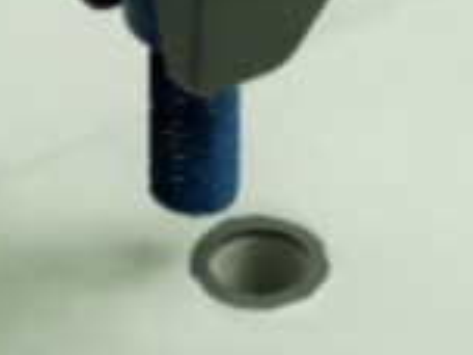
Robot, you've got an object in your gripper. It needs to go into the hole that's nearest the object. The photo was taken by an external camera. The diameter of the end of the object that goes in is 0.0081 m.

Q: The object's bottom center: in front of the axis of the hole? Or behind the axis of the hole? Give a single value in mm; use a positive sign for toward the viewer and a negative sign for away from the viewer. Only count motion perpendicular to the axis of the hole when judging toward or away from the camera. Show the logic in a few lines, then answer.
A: Bottom at (194, 191), hole at (259, 262)
Gap along the axis ≈ 6.5 mm
Pushed straight in, it lands at (195, 245)
Its miss has a component of 16.3 px away from the viewer
Scale that way ≈ 7.22 px/mm
Offset = 16.3 / 7.22 = 2.3 mm
Answer: -2.3
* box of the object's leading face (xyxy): [149, 162, 239, 220]
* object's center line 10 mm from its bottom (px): (194, 104)
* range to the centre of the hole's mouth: 46.1 cm
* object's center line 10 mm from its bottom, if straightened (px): (193, 105)
